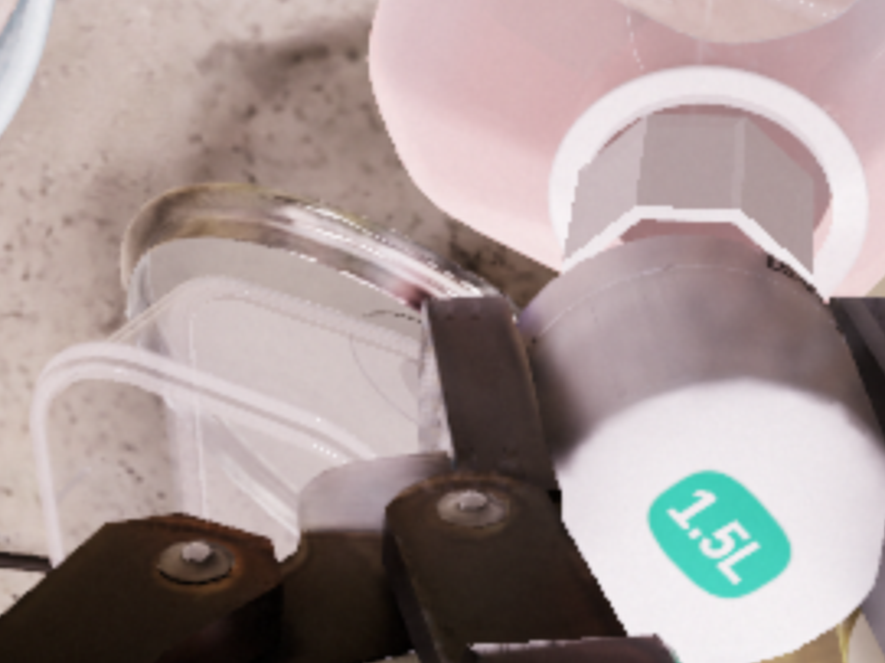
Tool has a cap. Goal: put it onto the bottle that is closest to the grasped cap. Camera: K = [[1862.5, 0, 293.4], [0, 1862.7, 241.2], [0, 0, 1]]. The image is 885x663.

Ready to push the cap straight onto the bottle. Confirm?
No. Swing the cap's tail end 13.1° left and 5.0° to the far side, pivoting on its leading end. Shift the cap 2.6 mm to the far side. Then push it straight on.
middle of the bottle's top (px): (684, 311)
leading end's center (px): (669, 384)
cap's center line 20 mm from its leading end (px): (713, 518)
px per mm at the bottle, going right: 10.5
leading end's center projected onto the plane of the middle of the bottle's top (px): (678, 288)
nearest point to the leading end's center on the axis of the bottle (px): (675, 408)
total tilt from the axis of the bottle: 14.0°
